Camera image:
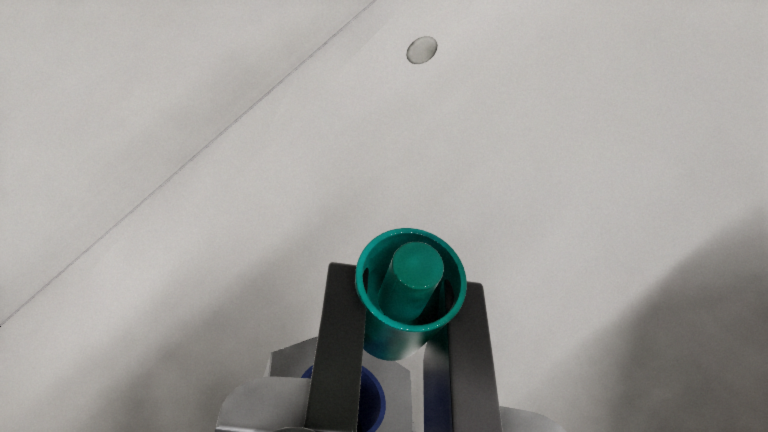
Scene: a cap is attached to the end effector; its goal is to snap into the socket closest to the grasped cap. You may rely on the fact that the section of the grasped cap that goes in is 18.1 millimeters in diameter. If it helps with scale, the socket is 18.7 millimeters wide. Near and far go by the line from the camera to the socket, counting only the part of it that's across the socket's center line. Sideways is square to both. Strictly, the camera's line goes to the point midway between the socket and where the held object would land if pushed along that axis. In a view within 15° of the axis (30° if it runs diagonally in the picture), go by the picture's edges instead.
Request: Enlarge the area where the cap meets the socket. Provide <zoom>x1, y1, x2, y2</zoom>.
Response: <zoom>210, 42, 600, 432</zoom>
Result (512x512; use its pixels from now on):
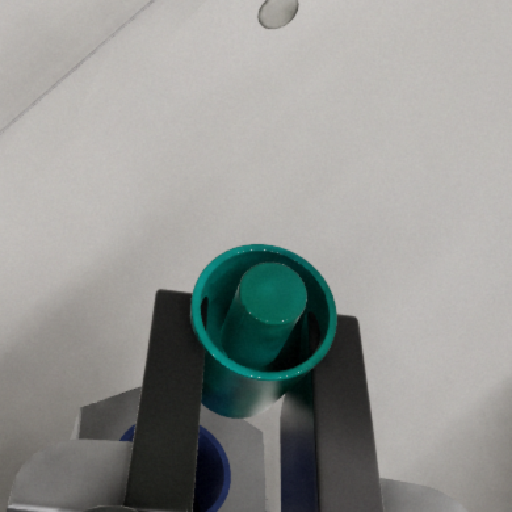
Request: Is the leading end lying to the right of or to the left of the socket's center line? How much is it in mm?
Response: right, 2 mm
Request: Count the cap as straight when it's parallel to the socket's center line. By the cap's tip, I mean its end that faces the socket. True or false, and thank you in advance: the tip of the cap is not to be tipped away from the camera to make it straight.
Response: True
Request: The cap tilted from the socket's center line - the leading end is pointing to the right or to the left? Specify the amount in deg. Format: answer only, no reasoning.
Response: right, 1°
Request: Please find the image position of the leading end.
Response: (235, 370)
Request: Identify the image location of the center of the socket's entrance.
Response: (172, 468)
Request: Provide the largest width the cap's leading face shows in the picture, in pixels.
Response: 102 px
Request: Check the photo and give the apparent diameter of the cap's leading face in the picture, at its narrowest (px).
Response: 95 px
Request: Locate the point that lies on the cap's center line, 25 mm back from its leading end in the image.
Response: (269, 301)
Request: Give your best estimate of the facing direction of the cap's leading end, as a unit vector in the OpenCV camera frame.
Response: [-0.16, 0.48, 0.86]
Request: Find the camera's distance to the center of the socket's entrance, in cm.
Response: 16.5 cm
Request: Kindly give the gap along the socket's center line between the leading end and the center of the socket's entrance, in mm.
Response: 33 mm
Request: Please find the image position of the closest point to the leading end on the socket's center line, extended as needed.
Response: (223, 366)
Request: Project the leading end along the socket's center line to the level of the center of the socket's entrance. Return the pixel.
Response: (183, 471)
